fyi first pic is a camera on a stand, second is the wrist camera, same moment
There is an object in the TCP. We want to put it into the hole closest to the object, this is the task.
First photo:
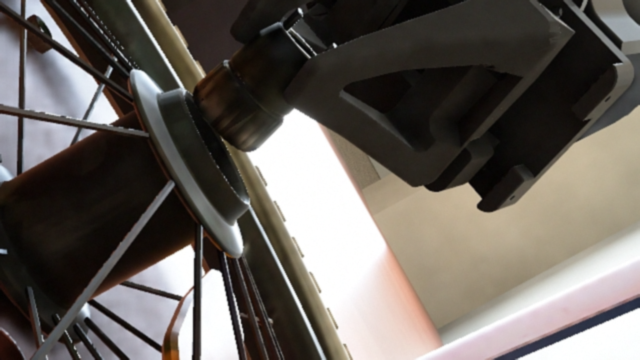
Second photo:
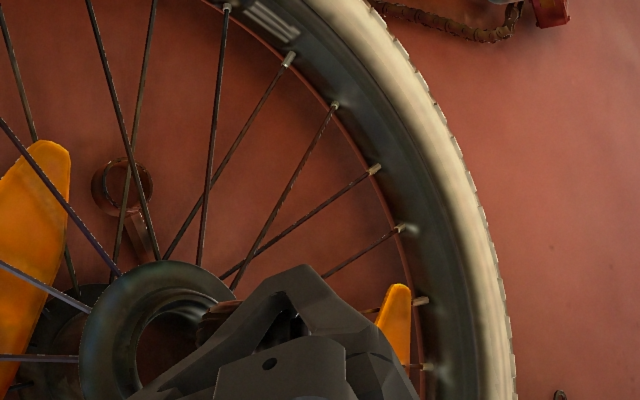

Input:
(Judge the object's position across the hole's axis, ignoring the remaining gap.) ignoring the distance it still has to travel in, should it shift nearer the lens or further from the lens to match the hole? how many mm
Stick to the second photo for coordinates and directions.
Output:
nearer the lens, 7 mm
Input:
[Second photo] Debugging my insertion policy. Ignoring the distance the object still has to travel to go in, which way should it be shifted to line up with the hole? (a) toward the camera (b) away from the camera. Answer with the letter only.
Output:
a
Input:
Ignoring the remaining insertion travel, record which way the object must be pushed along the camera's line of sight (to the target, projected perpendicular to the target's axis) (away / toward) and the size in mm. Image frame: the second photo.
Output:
Toward, 7 mm
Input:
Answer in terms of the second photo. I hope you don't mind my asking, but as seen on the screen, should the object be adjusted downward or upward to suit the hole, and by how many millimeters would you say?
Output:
Downward, 3 mm
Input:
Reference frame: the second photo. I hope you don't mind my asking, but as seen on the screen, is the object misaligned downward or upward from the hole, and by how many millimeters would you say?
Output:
Upward, 3 mm
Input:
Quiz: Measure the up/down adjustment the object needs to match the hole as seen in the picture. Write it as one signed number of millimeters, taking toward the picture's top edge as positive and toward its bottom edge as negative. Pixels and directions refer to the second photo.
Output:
-3 mm
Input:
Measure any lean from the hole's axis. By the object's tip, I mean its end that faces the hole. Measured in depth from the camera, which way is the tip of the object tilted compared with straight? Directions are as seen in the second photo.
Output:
Toward the camera
